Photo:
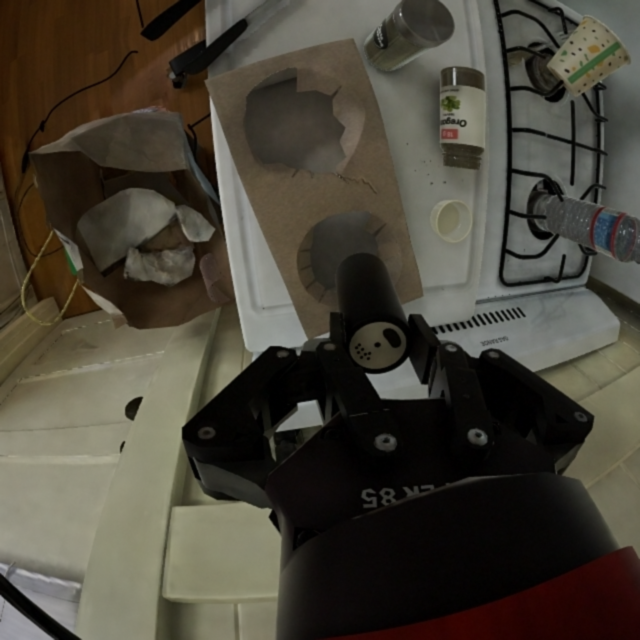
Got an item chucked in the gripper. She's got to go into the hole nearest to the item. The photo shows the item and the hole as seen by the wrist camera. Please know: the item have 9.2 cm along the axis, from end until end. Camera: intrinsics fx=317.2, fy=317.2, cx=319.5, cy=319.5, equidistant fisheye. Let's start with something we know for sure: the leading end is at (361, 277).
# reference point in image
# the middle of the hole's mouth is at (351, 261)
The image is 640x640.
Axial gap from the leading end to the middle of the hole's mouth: 5.9 mm
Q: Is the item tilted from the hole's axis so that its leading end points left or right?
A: Right
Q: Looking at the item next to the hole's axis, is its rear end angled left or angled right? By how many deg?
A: 10° left
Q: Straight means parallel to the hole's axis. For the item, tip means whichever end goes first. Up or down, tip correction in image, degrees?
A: Down 3°
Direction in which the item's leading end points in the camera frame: [0.02, -0.51, 0.86]
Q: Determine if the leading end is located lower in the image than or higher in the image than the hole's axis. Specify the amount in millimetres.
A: 10.7 mm lower
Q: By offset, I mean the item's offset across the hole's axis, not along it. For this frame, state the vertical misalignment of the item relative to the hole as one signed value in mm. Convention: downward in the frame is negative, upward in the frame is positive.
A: -10.7 mm
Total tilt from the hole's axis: 11°
